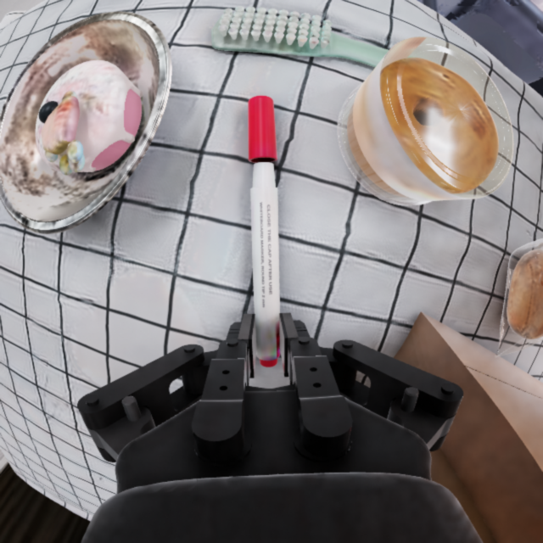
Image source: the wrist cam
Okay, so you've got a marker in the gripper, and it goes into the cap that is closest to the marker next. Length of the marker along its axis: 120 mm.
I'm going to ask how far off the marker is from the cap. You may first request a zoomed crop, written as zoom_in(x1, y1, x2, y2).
zoom_in(190, 140, 290, 240)
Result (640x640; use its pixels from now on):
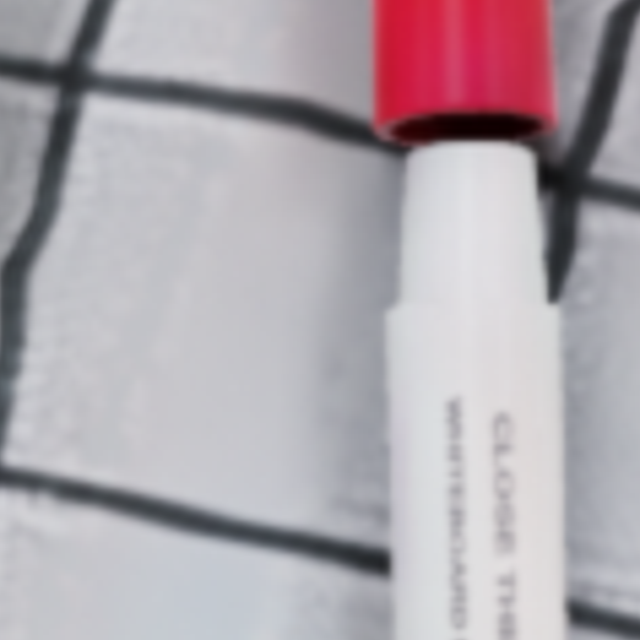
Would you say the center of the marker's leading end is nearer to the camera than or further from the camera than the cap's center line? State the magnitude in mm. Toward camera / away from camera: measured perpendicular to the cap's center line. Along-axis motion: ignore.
1.6 mm further
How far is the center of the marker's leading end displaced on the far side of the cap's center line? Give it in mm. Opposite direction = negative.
1.6
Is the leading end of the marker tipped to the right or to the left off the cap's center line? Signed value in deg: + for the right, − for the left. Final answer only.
1
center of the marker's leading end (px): [469, 153]
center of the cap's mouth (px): [465, 128]
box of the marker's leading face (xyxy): [405, 139, 534, 167]
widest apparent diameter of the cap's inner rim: 156 px
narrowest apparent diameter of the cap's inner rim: 33 px
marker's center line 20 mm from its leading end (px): [474, 377]
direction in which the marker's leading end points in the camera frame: [-0.02, -0.98, -0.18]
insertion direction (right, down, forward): [-0.04, -0.98, -0.20]
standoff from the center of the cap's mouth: 1.9 mm
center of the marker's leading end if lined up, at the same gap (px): [466, 150]
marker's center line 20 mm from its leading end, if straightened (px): [478, 377]
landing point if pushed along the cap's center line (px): [469, 132]
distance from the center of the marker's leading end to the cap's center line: 1.6 mm
